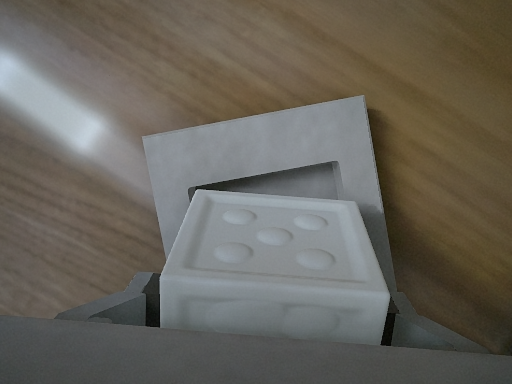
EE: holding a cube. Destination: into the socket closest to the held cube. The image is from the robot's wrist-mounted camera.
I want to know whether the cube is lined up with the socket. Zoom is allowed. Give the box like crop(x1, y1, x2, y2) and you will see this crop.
crop(130, 74, 440, 384)
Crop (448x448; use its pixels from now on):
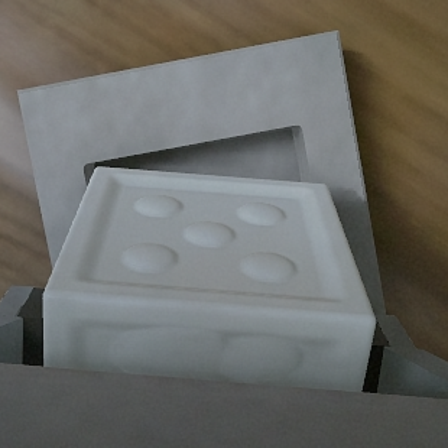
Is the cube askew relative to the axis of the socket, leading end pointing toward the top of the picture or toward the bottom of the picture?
Up
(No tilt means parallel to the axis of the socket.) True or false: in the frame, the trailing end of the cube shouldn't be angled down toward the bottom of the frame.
True
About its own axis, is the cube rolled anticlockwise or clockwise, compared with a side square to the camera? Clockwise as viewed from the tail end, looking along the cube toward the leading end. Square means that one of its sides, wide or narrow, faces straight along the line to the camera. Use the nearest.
Clockwise
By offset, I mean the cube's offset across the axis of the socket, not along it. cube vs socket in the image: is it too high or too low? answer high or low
low
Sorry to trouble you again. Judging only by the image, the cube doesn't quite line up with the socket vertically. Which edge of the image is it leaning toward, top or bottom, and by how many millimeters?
Bottom, 3.2 mm
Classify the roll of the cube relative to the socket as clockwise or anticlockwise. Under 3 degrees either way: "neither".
Clockwise
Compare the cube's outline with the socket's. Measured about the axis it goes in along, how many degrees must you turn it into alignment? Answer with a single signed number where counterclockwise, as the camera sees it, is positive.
+15 degrees
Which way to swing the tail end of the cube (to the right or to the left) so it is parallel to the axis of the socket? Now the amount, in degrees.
Right, 1 degree
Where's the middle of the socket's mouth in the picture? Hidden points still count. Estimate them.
(211, 253)
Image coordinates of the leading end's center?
(202, 273)
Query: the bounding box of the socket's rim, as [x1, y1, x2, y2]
[82, 124, 338, 378]
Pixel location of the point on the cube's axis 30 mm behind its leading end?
(199, 351)
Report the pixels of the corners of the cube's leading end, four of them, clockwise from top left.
(94, 164), (328, 182), (297, 371), (91, 354)
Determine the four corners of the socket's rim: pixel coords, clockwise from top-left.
(82, 164), (301, 124), (338, 341), (123, 378)
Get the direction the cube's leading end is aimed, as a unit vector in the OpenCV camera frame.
[0.04, -0.39, 0.92]
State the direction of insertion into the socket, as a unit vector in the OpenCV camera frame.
[0.02, -0.07, 1.00]
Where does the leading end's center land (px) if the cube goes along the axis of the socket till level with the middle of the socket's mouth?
(201, 265)
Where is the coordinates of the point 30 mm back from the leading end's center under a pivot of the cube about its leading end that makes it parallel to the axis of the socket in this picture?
(203, 306)
